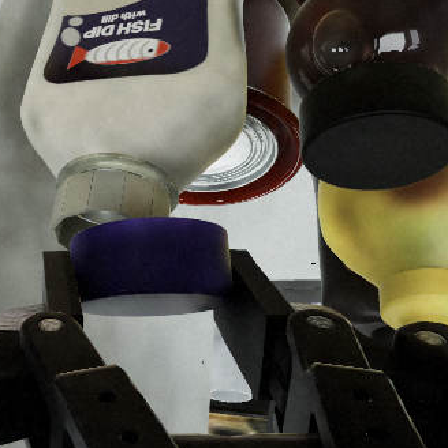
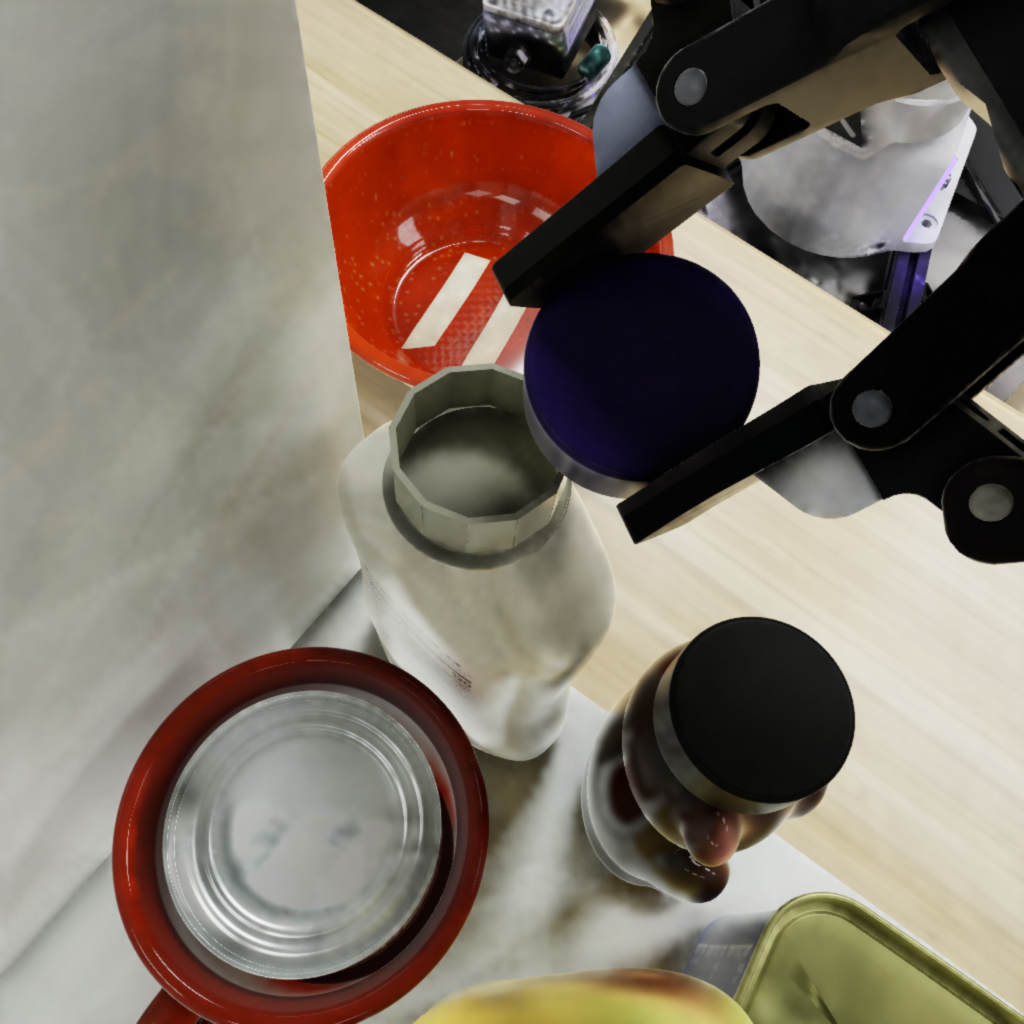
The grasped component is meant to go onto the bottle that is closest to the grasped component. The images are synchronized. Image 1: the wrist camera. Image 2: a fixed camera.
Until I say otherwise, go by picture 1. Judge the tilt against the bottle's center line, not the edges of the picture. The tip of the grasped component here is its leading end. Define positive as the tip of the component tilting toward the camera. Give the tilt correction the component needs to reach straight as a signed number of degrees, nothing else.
-13
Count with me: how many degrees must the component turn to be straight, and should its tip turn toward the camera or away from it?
13 degrees, away from the camera.
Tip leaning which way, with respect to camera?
Toward the camera.
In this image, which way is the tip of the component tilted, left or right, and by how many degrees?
Left, 11 degrees
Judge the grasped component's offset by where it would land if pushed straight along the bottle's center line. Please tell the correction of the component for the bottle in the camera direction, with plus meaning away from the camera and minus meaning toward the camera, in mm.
+26.7 mm
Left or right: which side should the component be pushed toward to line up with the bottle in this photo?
left
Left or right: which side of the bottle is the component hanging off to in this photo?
right
